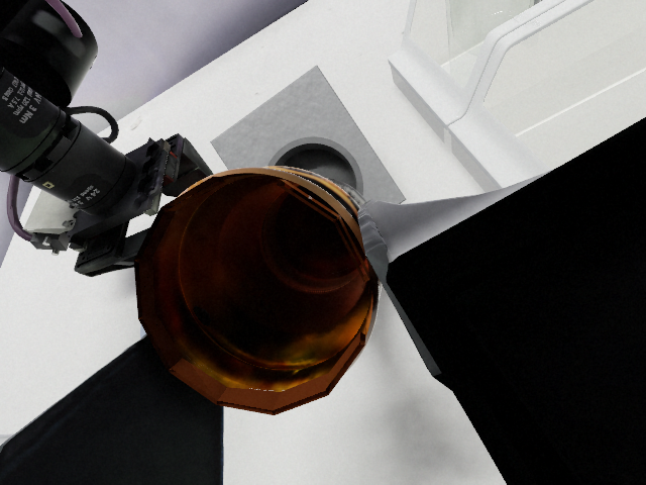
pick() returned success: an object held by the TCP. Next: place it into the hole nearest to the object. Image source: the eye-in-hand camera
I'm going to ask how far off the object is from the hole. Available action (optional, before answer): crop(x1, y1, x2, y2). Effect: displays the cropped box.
crop(210, 80, 510, 380)
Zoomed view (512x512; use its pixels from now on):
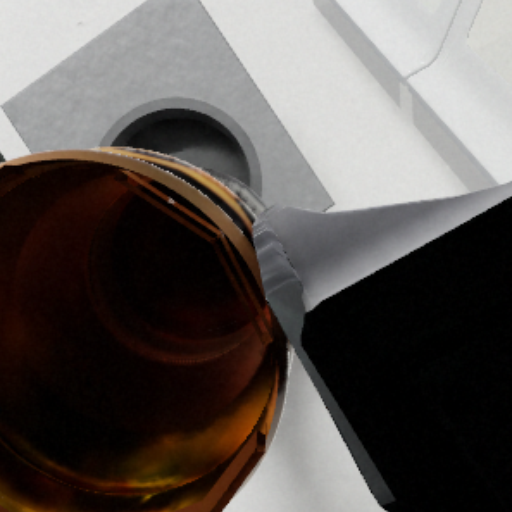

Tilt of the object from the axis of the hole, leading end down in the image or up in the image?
up

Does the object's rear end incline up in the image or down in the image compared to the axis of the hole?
down

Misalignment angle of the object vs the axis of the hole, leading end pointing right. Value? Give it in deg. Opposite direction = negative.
4

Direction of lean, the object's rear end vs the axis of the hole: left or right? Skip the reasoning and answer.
left
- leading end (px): [196, 254]
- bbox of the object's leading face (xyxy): [120, 174, 277, 331]
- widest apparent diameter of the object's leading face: 158 px
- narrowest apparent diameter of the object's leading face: 155 px
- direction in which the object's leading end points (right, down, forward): [0.15, -0.17, 0.98]
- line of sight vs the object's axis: 11°
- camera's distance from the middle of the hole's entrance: 24.6 cm
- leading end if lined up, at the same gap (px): [164, 174]

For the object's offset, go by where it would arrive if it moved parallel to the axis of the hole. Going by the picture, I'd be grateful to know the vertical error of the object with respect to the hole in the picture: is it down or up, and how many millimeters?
Down, 31.8 mm

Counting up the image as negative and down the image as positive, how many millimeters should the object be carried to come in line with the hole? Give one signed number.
-31.8 mm
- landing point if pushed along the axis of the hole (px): [202, 255]
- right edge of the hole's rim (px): [251, 184]

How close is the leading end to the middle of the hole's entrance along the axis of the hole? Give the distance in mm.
Hard to tell from nearly end-on: roughly 25 to 51 mm. A side view would help.
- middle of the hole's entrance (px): [174, 185]
